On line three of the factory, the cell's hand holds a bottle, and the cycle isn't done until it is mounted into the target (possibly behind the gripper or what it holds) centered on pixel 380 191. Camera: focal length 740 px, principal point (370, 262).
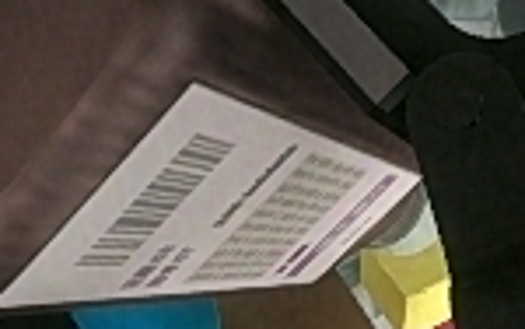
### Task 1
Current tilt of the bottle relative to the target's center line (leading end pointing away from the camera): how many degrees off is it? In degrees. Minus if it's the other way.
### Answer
19
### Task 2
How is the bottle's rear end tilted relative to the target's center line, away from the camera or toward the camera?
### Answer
toward
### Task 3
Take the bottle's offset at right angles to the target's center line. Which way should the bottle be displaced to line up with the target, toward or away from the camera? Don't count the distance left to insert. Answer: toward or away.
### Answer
away
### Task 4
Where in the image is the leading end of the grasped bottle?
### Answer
(372, 188)
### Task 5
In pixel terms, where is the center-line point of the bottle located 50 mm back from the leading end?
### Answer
(313, 168)
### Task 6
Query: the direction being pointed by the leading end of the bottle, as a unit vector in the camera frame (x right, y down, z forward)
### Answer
[0.31, 0.01, 0.95]
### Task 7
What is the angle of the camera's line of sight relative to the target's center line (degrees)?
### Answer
37 degrees
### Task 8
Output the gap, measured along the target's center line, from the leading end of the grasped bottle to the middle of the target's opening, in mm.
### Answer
8.7 mm
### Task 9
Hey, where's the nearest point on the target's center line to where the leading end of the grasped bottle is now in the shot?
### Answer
(364, 187)
